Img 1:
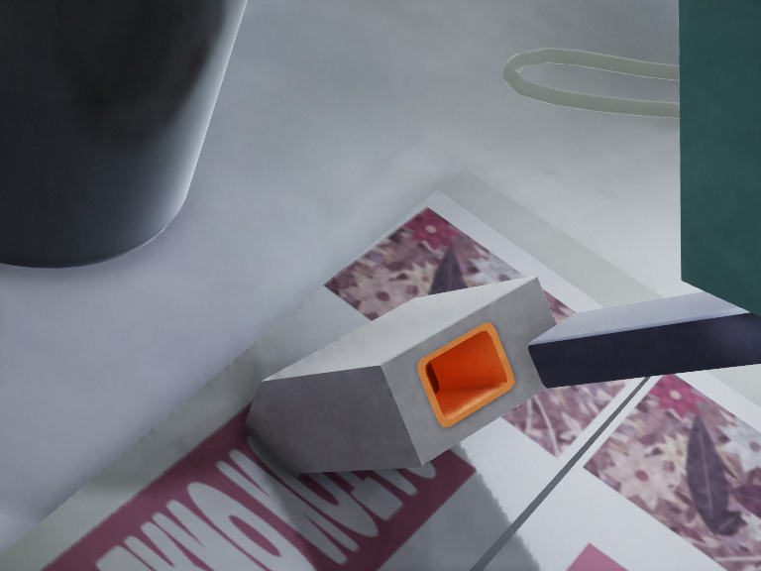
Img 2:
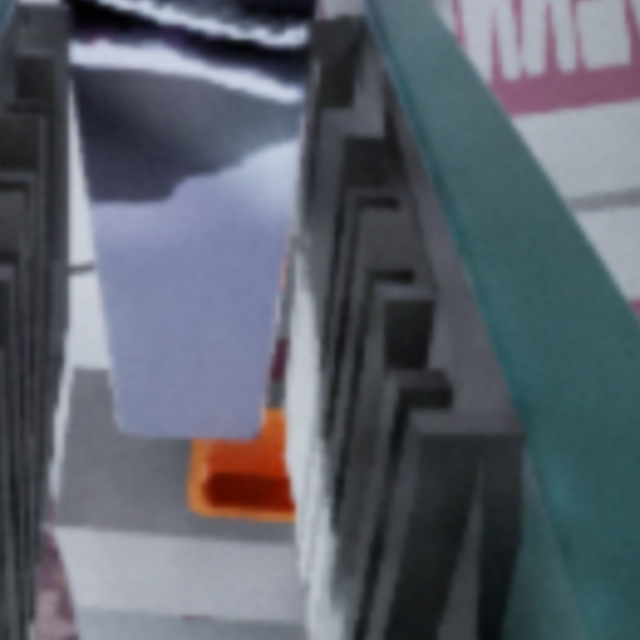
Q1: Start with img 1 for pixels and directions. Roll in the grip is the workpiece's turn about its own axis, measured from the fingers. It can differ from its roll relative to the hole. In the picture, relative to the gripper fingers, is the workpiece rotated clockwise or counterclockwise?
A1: It's rotated clockwise.
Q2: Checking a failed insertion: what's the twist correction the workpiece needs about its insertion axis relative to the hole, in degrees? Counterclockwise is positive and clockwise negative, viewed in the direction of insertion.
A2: -2°
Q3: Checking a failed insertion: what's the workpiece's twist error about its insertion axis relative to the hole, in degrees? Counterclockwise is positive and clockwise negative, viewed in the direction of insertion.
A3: 2°
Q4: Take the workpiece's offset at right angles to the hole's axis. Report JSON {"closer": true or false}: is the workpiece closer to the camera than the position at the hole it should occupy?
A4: {"closer": false}
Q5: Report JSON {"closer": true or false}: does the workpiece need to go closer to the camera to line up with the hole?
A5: {"closer": true}
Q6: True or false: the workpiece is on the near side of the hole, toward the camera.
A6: False
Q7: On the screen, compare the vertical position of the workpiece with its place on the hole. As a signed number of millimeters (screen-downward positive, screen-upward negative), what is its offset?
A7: -2.4 mm
